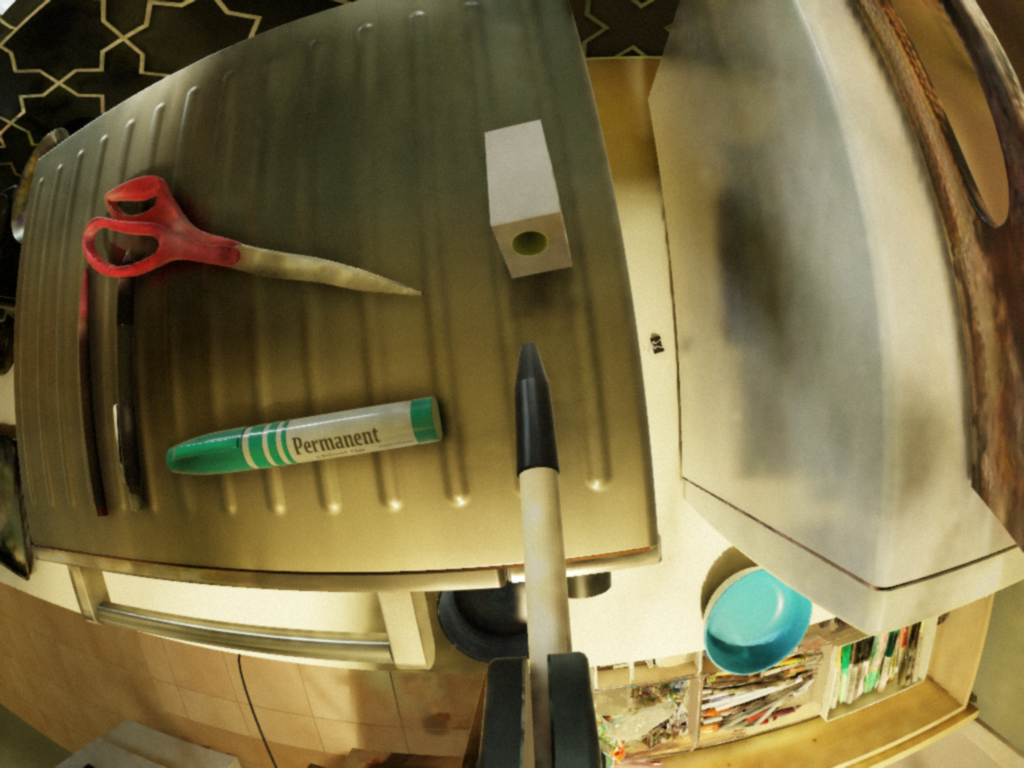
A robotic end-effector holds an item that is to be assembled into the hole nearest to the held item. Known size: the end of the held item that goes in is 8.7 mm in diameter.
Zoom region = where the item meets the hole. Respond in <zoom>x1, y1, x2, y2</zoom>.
<zoom>370, 170, 680, 480</zoom>
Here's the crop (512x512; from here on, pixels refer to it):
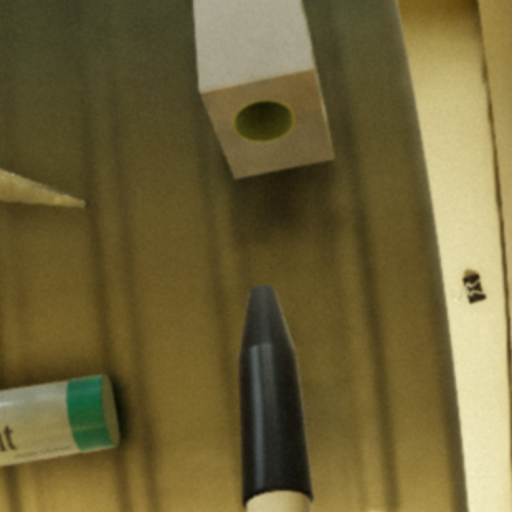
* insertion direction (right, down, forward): [-0.07, -0.89, 0.45]
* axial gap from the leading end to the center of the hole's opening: 29.4 mm
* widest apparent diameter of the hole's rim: 59 px
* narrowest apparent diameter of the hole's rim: 39 px
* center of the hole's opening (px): (263, 121)
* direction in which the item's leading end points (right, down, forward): [-0.04, -0.83, 0.55]
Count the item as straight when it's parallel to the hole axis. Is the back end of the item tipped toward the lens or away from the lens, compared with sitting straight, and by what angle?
Toward the lens, 7.3°
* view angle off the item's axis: 52.1 degrees
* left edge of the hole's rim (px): (234, 125)
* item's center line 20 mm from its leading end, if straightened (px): (274, 417)
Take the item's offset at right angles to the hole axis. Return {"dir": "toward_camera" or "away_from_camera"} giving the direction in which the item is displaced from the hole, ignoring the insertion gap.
{"dir": "away_from_camera"}
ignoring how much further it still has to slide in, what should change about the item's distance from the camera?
make it closer
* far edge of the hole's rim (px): (265, 141)
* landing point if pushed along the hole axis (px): (246, 143)
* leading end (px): (261, 291)
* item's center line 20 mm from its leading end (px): (271, 409)
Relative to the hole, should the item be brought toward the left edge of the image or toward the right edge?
It should be brought toward the right edge.
